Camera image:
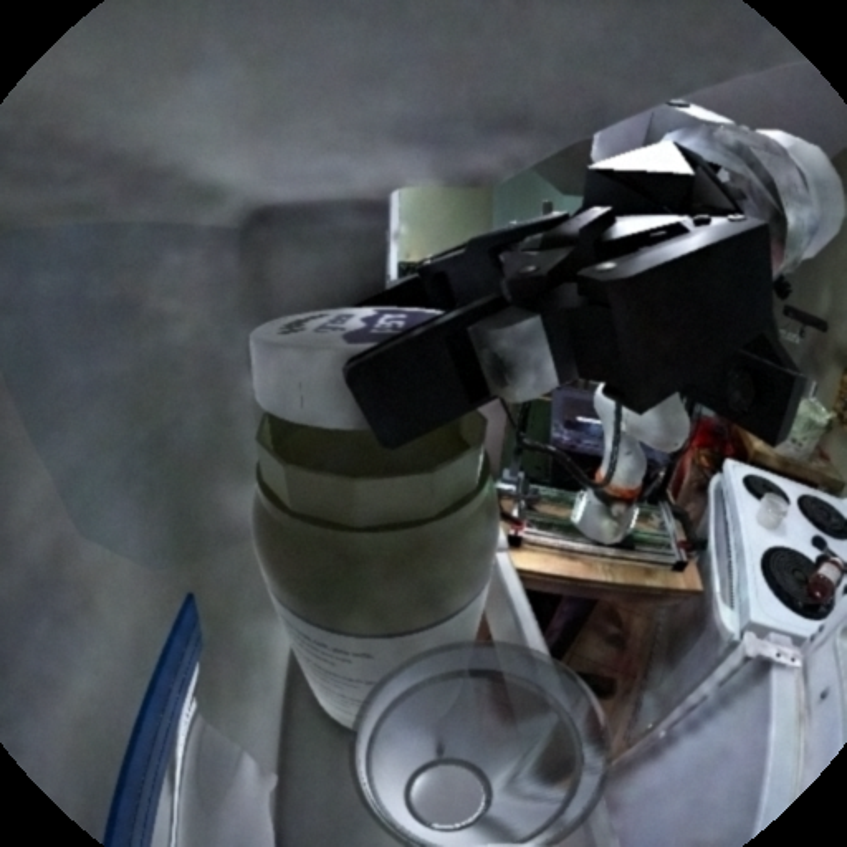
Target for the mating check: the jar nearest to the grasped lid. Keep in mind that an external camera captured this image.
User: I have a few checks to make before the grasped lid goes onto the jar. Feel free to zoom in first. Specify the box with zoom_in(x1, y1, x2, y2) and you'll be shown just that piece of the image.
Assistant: zoom_in(150, 230, 600, 680)
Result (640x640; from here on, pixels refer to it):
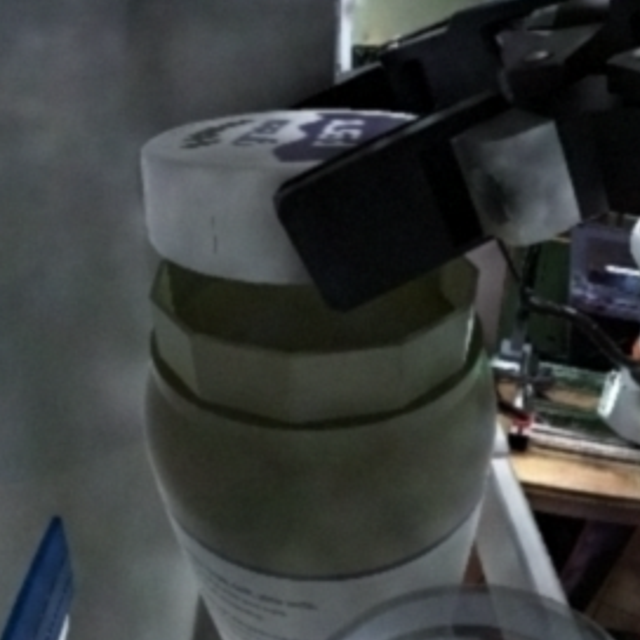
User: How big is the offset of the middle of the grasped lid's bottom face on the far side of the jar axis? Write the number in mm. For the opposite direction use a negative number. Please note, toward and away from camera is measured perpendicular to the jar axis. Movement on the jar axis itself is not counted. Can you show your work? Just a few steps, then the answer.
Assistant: Lower end at (315, 212), jar at (313, 263)
Gap along the axis ≈ 6.4 mm
Pushed straight on, it lands at (316, 238)
Its miss has a component of 25.1 px away from the camera
Scale that way ≈ 1.72 px/mm
Offset = 25.1 / 1.72 = 14.6 mm
So: 14.6
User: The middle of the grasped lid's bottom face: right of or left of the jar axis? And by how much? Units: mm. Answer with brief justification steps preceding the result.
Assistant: Lower end at (315, 212), jar at (313, 263)
Gap along the axis ≈ 6.4 mm
Pushed straight on, it lands at (316, 238)
Its miss has a component of 3.3 px right
Scale that way ≈ 4.55 px/mm
Offset = 3.3 / 4.55 = 0.7 mm
So: 0.7 mm right
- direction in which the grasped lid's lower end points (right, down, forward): [-0.03, 0.90, 0.42]
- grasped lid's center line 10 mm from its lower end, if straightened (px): (314, 169)
